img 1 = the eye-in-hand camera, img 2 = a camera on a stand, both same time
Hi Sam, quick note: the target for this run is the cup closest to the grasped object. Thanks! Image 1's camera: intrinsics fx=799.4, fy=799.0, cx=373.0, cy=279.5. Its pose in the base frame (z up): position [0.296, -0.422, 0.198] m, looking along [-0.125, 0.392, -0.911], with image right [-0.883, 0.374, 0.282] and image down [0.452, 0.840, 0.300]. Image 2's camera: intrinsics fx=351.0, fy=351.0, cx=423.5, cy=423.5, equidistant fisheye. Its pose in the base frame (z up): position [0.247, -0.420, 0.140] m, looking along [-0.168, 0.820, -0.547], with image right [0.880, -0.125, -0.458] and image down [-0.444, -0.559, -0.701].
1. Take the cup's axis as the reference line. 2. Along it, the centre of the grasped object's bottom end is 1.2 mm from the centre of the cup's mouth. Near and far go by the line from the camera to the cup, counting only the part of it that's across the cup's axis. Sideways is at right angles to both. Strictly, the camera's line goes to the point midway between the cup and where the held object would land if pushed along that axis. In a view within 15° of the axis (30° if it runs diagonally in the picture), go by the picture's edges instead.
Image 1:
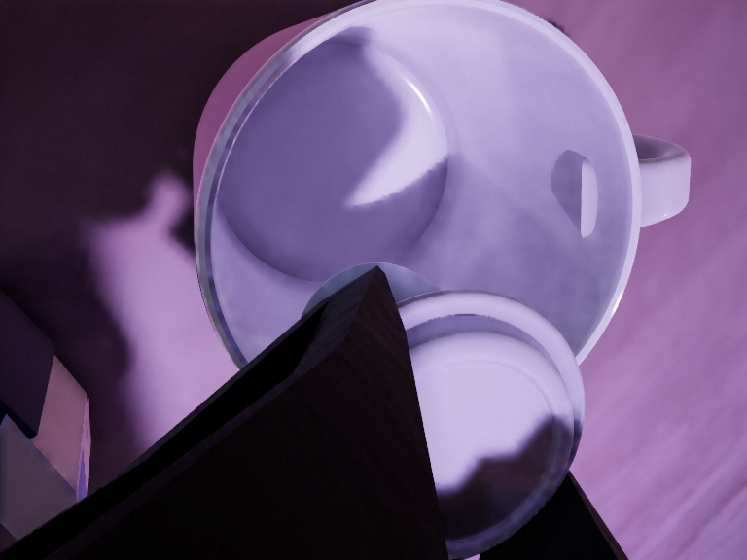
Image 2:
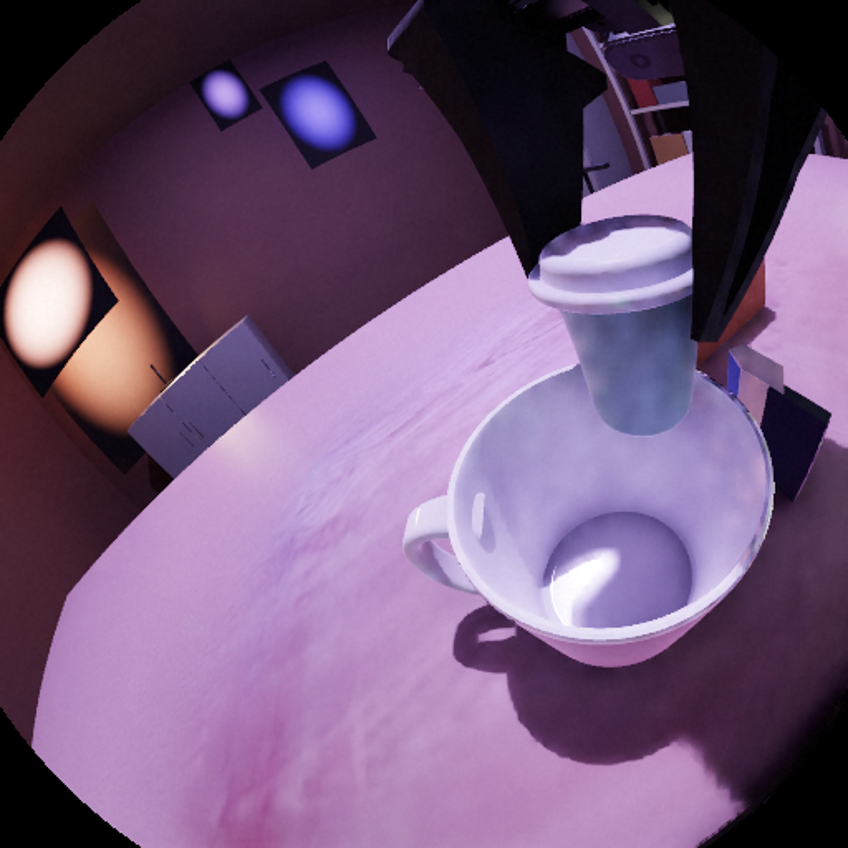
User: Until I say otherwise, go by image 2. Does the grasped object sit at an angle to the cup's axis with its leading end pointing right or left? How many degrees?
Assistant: 0°

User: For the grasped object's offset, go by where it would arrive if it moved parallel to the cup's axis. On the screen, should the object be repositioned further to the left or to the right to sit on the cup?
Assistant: It should be repositioned further to the left.

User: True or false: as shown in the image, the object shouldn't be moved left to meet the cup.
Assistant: False

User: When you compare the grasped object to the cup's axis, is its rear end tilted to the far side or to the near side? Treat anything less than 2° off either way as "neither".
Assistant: neither

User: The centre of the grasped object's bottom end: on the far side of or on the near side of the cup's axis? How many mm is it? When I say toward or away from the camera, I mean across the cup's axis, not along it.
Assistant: 15 mm to the far side

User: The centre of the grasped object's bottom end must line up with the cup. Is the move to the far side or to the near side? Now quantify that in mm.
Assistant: 15 mm to the near side
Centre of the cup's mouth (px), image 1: (437, 240)
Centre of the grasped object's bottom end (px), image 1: (368, 330)
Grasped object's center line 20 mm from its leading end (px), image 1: (405, 380)
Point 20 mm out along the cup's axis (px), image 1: (487, 276)
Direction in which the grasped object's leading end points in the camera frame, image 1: [-0.28, -0.30, 0.91]
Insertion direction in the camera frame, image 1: [-0.28, -0.30, 0.91]
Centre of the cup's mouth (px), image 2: (604, 459)
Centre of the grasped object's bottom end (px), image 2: (643, 402)
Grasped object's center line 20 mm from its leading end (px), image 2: (635, 332)
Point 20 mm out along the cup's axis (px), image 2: (590, 390)
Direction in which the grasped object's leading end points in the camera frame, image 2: [0.45, 0.70, 0.55]
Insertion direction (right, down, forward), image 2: [0.46, 0.70, 0.55]
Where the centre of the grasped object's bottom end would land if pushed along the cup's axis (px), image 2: (643, 406)
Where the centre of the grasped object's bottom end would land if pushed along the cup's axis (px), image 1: (366, 327)
